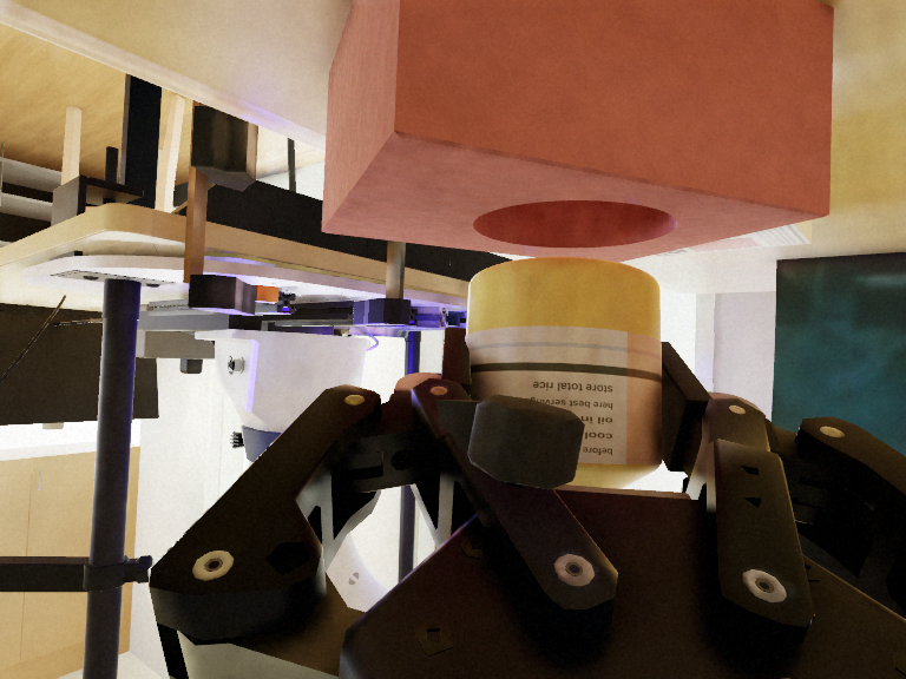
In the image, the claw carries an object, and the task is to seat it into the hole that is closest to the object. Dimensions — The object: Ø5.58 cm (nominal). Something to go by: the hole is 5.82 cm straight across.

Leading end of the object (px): (561, 280)
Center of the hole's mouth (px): (571, 228)
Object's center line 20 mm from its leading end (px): (559, 347)
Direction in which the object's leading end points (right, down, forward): [0.06, -0.99, 0.15]
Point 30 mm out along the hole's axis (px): (568, 330)
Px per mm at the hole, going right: 3.5
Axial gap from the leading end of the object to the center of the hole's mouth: 15.3 mm
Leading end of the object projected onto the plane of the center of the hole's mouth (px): (563, 229)
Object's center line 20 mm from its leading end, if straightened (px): (559, 348)
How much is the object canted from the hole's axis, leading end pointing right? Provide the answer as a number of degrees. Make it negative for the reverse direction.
0
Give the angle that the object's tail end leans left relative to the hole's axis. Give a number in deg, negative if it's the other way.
0
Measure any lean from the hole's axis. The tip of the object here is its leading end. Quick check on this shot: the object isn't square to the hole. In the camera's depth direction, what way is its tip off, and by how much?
Away from the camera, 7°
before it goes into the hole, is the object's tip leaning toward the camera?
no
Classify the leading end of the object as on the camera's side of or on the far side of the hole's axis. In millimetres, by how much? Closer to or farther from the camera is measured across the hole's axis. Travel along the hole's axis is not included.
0.9 mm to the far side
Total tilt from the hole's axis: 7°
